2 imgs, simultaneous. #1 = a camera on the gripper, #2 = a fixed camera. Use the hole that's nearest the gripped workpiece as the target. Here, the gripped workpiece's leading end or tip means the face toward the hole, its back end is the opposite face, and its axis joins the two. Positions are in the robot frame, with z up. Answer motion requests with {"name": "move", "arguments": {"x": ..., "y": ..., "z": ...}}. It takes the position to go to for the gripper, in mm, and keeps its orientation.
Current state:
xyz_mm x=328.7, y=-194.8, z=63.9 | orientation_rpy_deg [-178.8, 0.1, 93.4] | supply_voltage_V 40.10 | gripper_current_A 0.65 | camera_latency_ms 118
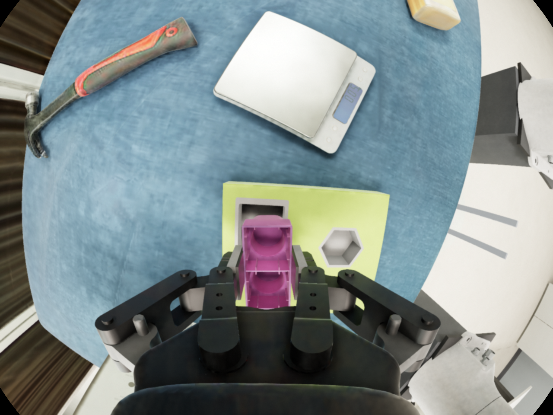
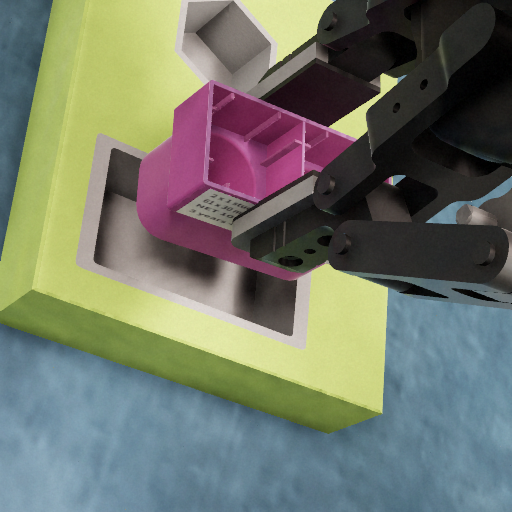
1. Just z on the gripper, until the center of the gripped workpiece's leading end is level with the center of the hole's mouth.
{"name": "move", "arguments": {"x": 328.7, "y": -194.8, "z": 56.9}}
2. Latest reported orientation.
[-178.8, 0.1, 93.4]
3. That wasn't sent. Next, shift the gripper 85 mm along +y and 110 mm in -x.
{"name": "move", "arguments": {"x": 218.7, "y": -109.8, "z": 63.9}}
